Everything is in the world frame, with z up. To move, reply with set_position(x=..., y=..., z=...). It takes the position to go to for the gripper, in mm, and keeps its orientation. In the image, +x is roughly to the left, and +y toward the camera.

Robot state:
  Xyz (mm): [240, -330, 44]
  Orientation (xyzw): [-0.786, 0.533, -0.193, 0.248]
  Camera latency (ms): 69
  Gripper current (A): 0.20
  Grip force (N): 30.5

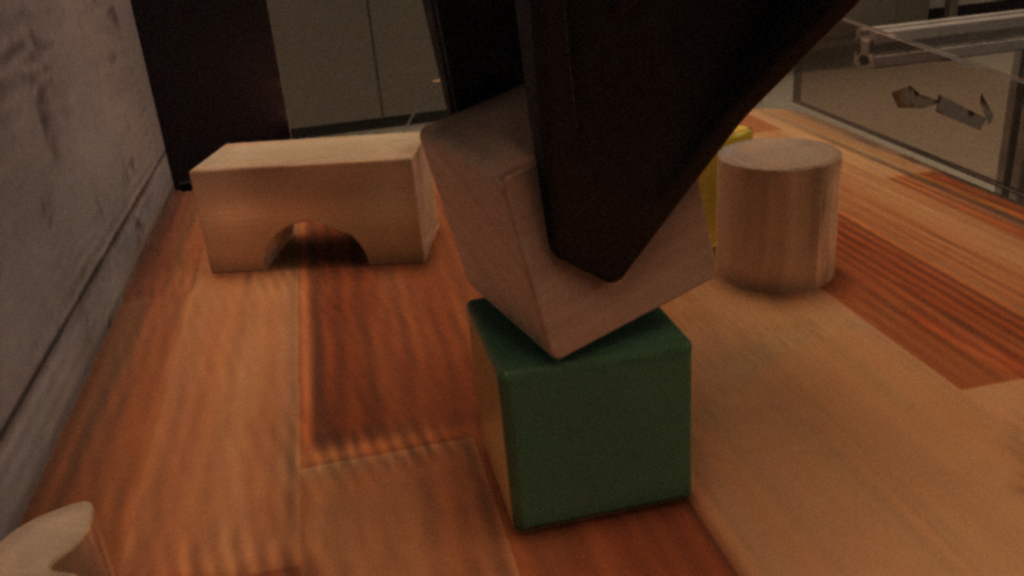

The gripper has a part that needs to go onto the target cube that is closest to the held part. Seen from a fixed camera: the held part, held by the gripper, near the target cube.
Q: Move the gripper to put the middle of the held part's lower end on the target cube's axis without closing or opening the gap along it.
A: set_position(x=243, y=-326, z=44)
